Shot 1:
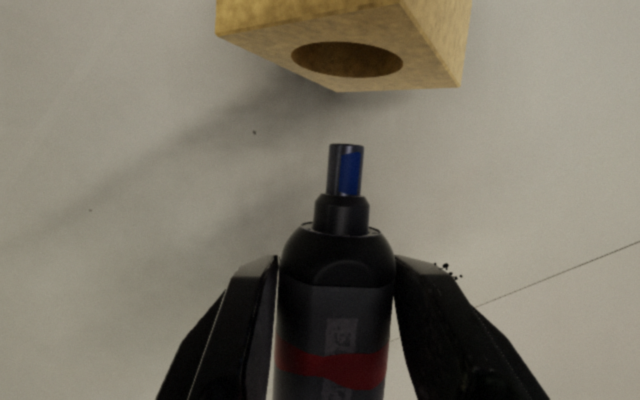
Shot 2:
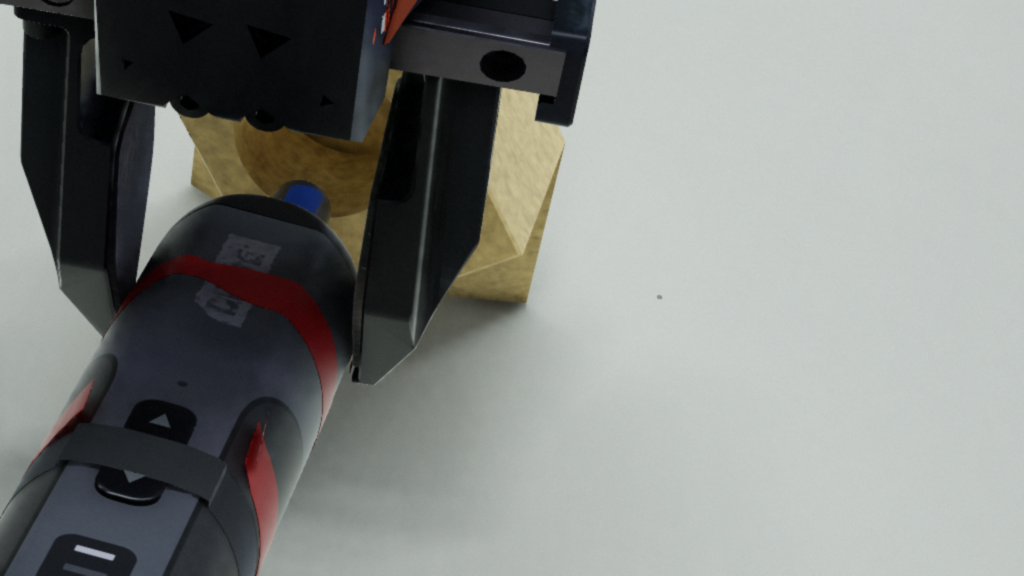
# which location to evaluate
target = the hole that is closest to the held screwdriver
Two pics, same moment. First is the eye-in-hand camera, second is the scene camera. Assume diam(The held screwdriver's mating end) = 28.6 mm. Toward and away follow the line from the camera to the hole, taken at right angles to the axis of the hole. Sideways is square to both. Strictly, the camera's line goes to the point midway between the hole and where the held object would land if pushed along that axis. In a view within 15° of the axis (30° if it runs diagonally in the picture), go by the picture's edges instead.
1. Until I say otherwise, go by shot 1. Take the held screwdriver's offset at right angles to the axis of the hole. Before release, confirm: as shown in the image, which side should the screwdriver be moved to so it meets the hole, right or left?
Left
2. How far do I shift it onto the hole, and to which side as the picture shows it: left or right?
2 mm to the left
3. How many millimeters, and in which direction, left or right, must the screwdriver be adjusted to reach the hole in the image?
2 mm, left
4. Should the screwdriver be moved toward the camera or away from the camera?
toward the camera
